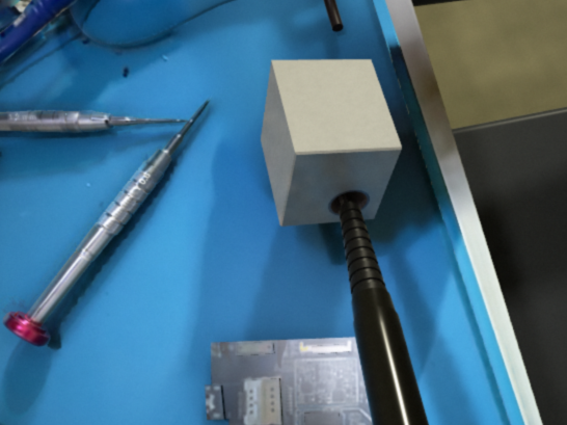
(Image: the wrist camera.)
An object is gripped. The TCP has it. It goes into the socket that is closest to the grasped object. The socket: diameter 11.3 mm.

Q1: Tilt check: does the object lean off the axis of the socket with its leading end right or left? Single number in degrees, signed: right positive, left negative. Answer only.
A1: 2
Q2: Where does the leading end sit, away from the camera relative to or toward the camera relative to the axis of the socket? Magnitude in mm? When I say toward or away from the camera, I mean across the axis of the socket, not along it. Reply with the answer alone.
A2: Toward, 2.6 mm
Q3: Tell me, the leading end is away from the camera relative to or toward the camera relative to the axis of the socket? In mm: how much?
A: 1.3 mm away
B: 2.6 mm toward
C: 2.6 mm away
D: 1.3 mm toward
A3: B
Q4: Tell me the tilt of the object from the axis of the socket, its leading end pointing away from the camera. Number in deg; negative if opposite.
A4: 12
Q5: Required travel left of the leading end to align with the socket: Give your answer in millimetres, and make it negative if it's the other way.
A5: -0.4
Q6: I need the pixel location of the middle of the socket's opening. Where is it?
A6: (349, 203)
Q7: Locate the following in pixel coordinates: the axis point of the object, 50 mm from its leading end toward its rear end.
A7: (381, 343)
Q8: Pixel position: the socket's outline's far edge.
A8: (351, 213)
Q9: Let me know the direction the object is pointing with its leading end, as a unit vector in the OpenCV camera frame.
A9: [-0.17, -0.75, 0.64]
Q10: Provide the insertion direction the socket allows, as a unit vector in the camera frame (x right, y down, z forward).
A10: [-0.24, -0.85, 0.46]
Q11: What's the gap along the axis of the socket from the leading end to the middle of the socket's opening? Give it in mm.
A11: 3.1 mm
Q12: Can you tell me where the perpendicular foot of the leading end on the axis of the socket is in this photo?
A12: (351, 211)
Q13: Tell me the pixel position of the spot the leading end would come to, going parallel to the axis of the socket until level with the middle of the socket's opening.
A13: (346, 198)
